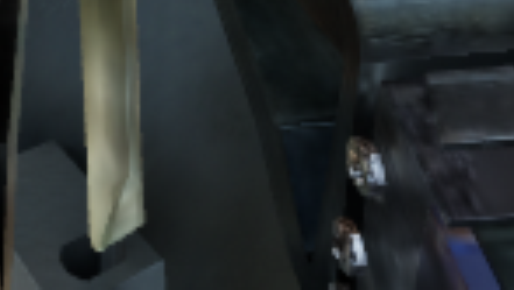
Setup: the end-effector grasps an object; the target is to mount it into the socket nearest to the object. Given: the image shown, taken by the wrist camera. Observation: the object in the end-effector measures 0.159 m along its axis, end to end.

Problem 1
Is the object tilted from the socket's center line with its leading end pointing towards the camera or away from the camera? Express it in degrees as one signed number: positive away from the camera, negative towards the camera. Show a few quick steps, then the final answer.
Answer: If it were straight, the object would be seen about 51° from end-on
It's seen about 38° from end-on
Its back end leans 51 - 38 = 13° towards the camera, so its leading end points away from the camera
Answer: 13

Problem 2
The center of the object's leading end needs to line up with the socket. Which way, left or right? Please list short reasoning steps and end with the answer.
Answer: Leading end at [117, 233], socket at [93, 253]
Gap along the axis ≈ 7.9 mm
Pushed straight in, it lands at [118, 269]
Its miss has a component of 24.8 px right
Scale that way ≈ 4.52 px/mm
Offset = 24.8 / 4.52 = 5.5 mm
Answer: left

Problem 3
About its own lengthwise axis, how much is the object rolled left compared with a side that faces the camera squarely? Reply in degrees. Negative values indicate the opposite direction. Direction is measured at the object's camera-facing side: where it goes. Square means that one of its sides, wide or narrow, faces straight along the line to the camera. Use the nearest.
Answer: -33

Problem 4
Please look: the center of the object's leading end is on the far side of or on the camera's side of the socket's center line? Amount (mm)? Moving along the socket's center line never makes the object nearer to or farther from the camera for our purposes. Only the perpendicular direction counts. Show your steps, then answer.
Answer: Leading end at [117, 233], socket at [93, 253]
Gap along the axis ≈ 7.9 mm
Pushed straight in, it lands at [118, 269]
Its miss has a component of 15.6 px towards the camera
Scale that way ≈ 3.73 px/mm
Offset = 15.6 / 3.73 = 4.2 mm
Answer: camera's side, 4.2 mm
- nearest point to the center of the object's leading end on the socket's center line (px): [92, 218]
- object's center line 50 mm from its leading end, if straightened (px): [108, 8]
